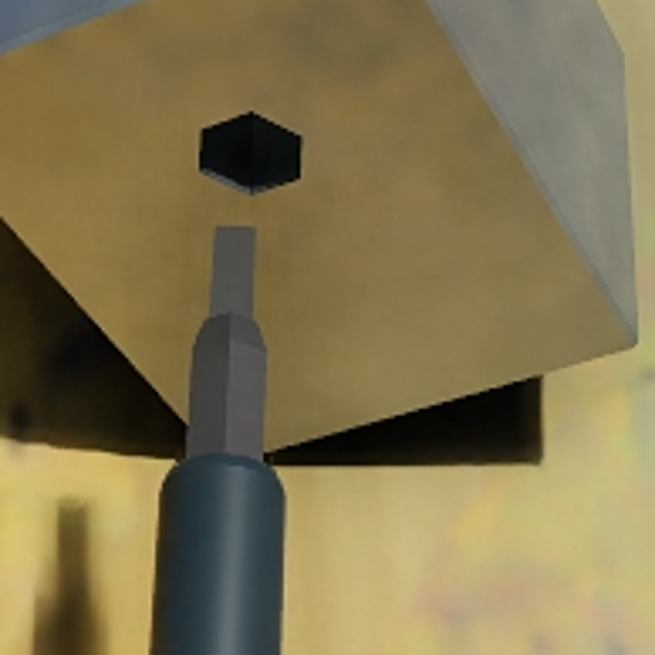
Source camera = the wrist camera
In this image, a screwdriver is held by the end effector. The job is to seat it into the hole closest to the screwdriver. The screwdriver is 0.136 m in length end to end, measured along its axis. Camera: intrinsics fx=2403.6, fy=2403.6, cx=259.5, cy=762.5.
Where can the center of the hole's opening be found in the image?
(250, 154)
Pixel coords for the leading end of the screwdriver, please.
(235, 227)
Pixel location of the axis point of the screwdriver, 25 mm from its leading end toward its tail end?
(217, 599)
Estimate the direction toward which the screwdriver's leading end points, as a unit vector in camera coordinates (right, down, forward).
[0.03, -0.91, 0.41]
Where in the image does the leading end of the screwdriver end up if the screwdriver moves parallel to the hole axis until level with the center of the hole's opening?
(238, 151)
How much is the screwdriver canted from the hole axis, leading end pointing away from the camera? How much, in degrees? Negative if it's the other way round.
-4.4
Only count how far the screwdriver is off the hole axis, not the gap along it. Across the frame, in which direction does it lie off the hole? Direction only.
left
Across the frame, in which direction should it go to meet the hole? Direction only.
right
